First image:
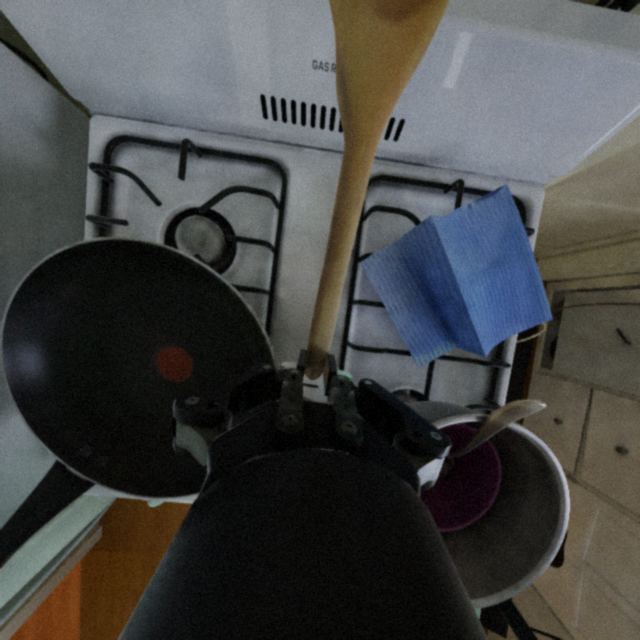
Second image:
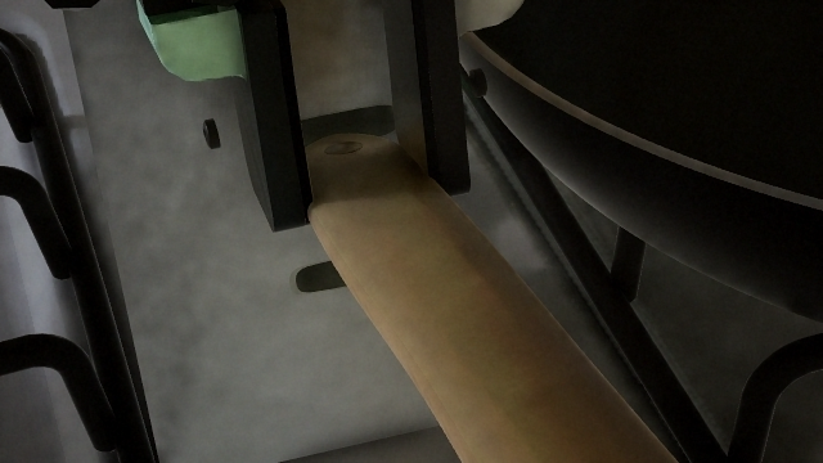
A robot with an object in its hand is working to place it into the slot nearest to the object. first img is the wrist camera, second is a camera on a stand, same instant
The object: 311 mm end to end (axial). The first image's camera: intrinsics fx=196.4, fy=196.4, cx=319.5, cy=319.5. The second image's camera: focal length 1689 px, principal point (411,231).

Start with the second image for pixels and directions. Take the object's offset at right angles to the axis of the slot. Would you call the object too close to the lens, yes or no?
Yes
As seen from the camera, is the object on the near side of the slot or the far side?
near
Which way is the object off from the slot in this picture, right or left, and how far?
Left, 1.8 mm
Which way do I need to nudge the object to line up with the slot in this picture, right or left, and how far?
Right, 1.8 mm
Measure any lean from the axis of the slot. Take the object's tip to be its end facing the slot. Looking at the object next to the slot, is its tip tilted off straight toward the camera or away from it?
Its tip is tilted off away from the camera.
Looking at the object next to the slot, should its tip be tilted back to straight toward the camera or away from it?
Its tip should be tilted back toward the camera.
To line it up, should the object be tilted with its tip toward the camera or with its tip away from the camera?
Tilt it 20° with its tip toward the camera.
